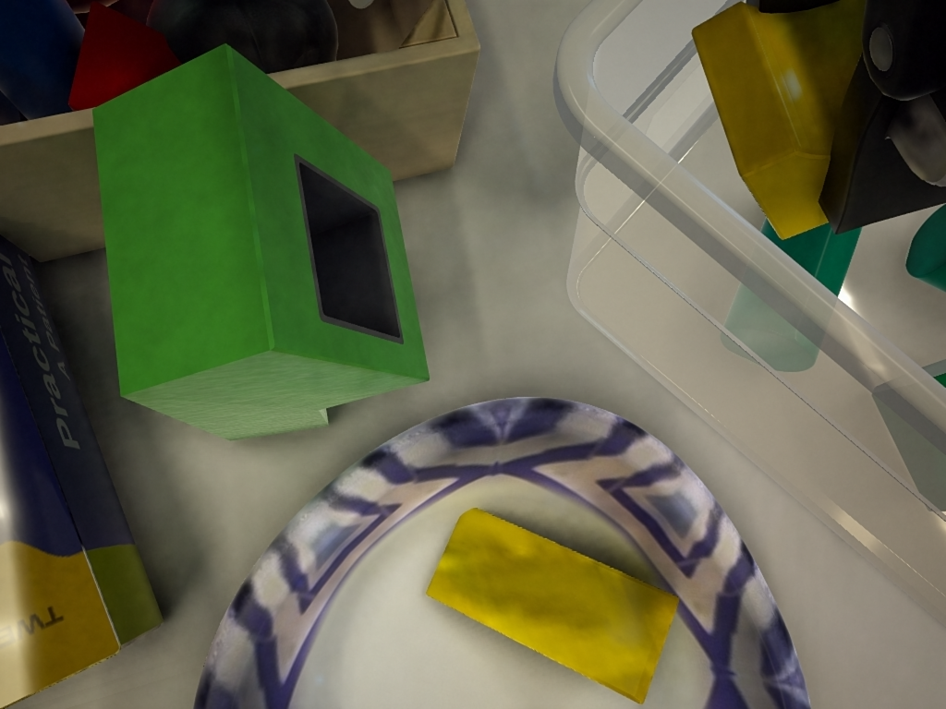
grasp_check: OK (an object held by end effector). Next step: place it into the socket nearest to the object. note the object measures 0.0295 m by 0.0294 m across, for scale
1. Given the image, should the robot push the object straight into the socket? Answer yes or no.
No. Swing the object's back end 7 degrees down in the image and 10 degrees away from the camera, pivoting on its leading end. Turn it 9 degrees counterclockwise, as seen from its back end. Move the object 3 mm up in the image and 4 mm toward the camera. Then guide it straight in.

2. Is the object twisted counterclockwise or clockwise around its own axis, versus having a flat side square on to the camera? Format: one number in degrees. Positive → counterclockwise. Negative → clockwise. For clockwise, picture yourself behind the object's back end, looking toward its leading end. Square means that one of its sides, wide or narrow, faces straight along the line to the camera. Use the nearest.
-31
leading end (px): (737, 141)
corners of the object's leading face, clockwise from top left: (688, 28), (736, 114), (781, 242), (739, 177)
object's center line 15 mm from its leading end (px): (828, 98)
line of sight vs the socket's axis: 64 degrees
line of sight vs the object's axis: 85 degrees
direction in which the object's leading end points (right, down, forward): [-0.81, 0.32, 0.50]
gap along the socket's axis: 75 mm
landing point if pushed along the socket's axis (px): (364, 266)
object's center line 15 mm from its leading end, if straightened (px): (830, 110)
